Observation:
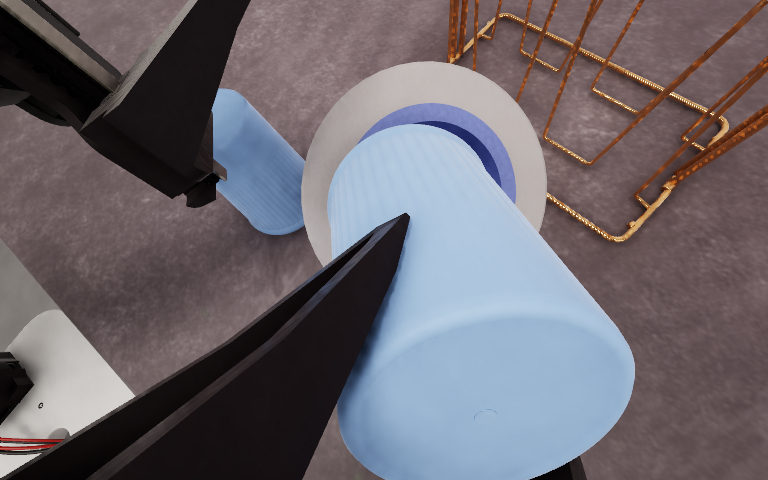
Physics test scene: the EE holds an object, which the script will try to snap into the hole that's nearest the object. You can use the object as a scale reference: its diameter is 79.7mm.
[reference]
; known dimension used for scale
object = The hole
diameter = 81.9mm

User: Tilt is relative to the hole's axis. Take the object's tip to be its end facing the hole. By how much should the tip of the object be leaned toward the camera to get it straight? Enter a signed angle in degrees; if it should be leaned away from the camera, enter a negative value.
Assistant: 2°
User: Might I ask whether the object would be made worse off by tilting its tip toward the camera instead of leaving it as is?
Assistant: No
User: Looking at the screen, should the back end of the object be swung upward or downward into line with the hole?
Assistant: upward
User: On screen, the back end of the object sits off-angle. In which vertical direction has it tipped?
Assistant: Down
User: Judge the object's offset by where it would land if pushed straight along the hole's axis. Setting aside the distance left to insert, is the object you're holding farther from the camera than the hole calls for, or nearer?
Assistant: Nearer
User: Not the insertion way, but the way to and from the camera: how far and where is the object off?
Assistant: 15.7 mm too close to the camera
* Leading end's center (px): (409, 209)
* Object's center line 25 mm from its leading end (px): (417, 231)
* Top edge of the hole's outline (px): (447, 122)
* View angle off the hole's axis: 19°
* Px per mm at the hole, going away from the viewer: 1.7
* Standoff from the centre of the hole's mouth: 14.4 mm
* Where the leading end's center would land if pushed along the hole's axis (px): (402, 208)
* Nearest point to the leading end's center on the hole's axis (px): (441, 200)
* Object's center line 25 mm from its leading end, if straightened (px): (424, 213)
